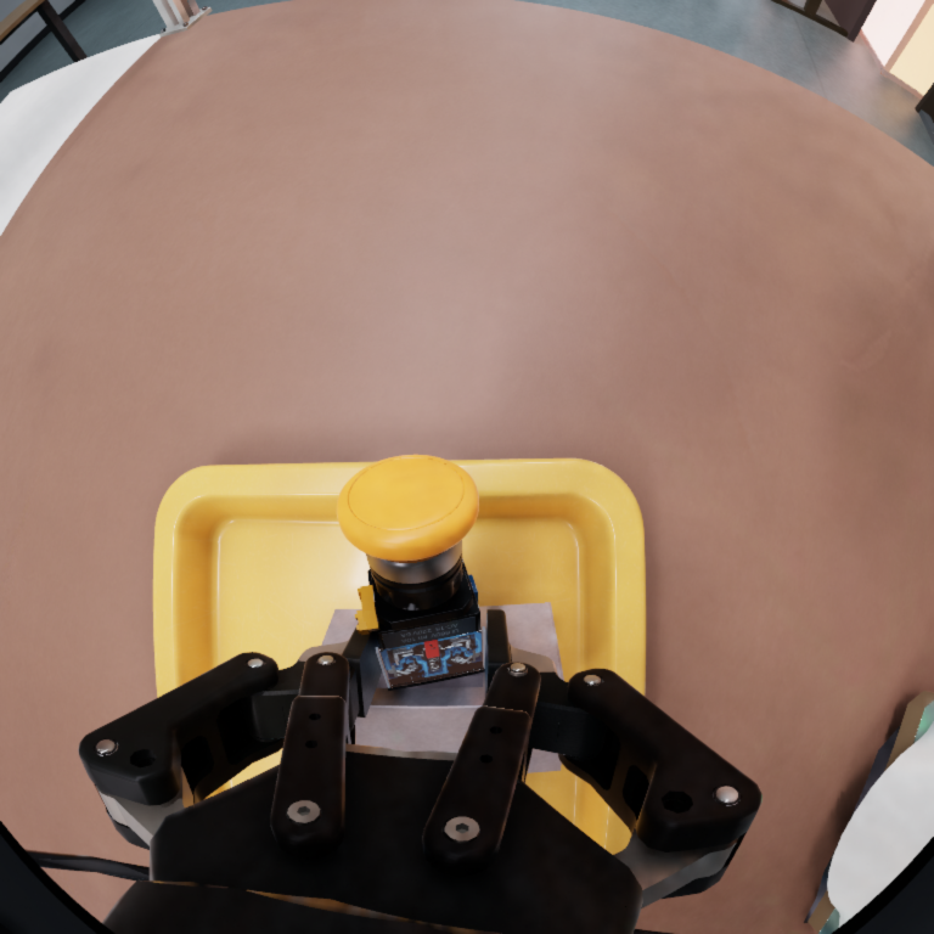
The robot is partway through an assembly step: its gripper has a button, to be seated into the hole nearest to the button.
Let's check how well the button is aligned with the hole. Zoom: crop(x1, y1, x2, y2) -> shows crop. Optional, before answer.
crop(270, 420, 620, 770)
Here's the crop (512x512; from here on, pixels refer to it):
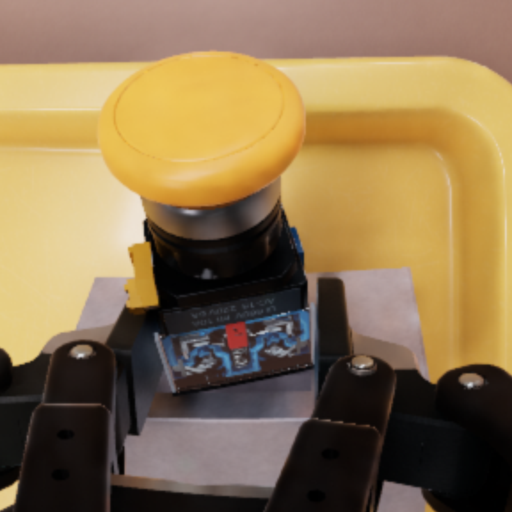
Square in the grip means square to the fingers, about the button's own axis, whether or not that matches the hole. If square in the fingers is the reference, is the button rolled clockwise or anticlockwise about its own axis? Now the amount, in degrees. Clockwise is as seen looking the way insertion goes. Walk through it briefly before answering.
Across its leading end, its midline runs from (166, 351) to (303, 324)
Square in the fingers, that would run from (166, 336) to (305, 339)
So it's rolled about 15° anticlockwise
Final answer: 15° anticlockwise
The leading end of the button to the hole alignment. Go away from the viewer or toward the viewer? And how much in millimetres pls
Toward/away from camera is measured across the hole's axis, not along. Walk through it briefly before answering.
Leading end at (235, 338), hole at (236, 349)
Gap along the axis ≈ 3.6 mm
Pushed straight in, it lands at (236, 348)
Its miss has a component of 0.9 px away from the viewer
Scale that way ≈ 2.66 px/mm
Offset = 0.9 / 2.66 = 0.3 mm
Final answer: 0.3 mm toward
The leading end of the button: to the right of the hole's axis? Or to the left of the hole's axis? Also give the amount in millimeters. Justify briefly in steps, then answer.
Leading end at (235, 338), hole at (236, 349)
Gap along the axis ≈ 3.6 mm
Pushed straight in, it lands at (236, 348)
Its miss has a component of 0.2 px to the right
Scale that way ≈ 3.85 px/mm
Offset = 0.2 / 3.85 = 0.1 mm
Final answer: 0.1 mm right
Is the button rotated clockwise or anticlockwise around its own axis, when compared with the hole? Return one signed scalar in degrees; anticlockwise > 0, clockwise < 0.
14
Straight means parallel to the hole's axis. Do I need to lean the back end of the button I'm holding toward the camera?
No.
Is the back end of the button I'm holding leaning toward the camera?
Yes.
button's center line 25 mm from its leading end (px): (225, 280)
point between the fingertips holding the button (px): (241, 312)
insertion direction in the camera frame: [0.08, 0.92, 0.39]
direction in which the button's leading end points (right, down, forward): [0.04, 0.82, 0.58]
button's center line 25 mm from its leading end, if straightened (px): (222, 264)
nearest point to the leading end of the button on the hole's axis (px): (235, 339)
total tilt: 13°
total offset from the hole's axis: 0.3 mm
